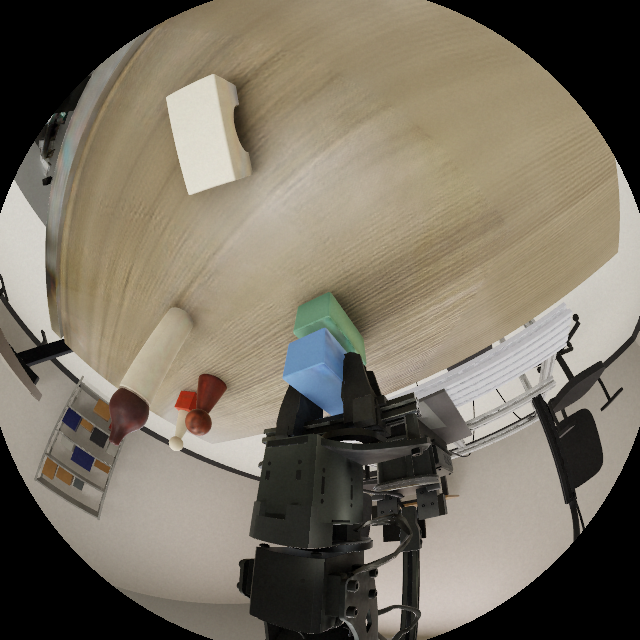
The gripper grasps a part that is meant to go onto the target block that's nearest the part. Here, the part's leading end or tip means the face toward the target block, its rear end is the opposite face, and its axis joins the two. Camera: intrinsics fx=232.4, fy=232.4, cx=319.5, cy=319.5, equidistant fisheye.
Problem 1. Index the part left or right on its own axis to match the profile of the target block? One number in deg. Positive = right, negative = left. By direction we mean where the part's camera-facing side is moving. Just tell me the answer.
-1

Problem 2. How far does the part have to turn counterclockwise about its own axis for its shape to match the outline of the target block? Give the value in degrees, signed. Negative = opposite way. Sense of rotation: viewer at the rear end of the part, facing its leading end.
1

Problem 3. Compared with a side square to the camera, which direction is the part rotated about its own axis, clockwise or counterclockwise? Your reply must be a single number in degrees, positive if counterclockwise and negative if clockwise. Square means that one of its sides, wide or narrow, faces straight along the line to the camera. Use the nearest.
32

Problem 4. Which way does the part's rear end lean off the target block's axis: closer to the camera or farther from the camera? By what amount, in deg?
0 degrees

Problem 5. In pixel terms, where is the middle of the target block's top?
(332, 350)

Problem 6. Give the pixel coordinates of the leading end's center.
(331, 361)

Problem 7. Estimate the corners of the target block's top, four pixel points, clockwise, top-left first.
(290, 333), (326, 315), (368, 364), (336, 376)

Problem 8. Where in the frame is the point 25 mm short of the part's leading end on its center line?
(331, 392)

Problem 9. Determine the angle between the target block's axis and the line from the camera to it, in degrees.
48 degrees

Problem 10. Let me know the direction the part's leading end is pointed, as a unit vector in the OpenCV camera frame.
[0.04, -0.65, 0.76]

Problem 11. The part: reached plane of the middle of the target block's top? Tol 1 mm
no

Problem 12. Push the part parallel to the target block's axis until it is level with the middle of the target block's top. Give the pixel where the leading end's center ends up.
(331, 350)

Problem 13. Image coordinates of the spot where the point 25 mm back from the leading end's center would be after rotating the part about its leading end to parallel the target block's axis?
(331, 392)
